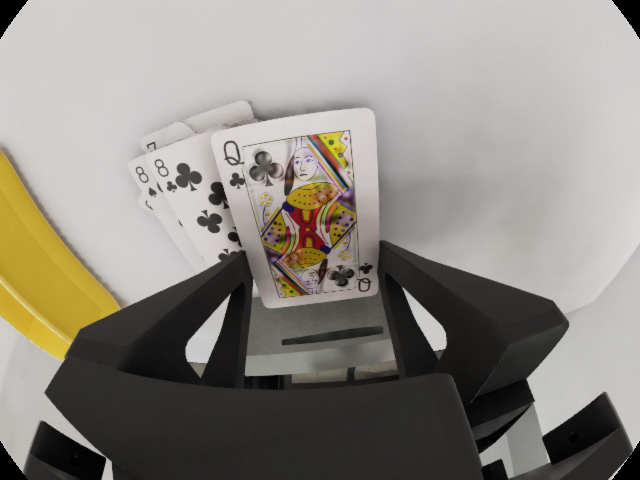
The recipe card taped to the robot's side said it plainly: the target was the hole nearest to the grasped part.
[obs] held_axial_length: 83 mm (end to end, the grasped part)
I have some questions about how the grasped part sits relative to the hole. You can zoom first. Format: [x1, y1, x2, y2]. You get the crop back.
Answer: [190, 40, 560, 410]
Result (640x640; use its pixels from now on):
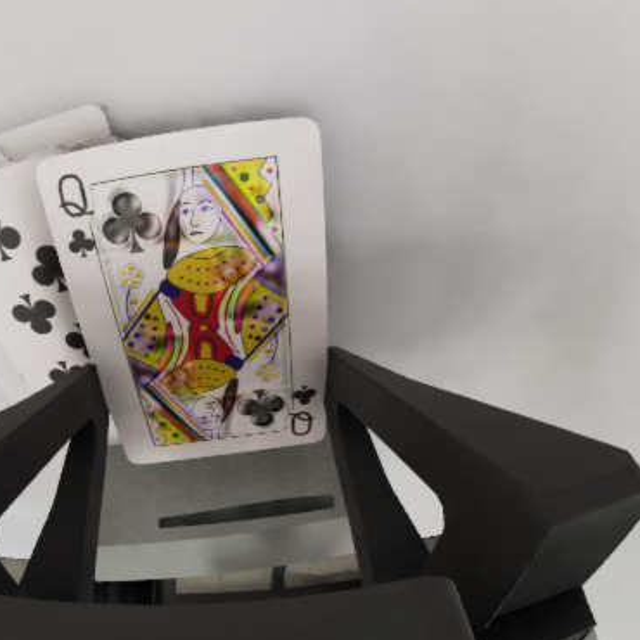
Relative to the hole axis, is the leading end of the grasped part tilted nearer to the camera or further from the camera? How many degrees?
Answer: 9° nearer
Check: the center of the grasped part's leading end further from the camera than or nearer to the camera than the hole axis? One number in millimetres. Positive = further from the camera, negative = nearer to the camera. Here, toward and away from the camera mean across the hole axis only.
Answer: 2.2
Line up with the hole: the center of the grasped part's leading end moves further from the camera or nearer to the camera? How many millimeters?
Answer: 2.2 mm nearer
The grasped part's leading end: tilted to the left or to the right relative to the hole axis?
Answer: Left
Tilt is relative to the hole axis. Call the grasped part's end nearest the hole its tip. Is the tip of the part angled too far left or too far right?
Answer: Too far left
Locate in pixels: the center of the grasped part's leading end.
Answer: x=227, y=454
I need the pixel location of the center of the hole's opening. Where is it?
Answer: x=245, y=512
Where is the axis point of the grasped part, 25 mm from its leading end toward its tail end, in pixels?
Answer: x=214, y=384
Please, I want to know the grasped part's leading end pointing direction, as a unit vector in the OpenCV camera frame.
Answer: [0.13, 0.82, 0.56]
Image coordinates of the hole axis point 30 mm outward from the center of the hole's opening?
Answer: x=232, y=467
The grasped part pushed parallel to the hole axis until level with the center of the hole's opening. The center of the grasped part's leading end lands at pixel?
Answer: x=243, y=506
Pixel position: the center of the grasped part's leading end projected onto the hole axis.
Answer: x=229, y=460
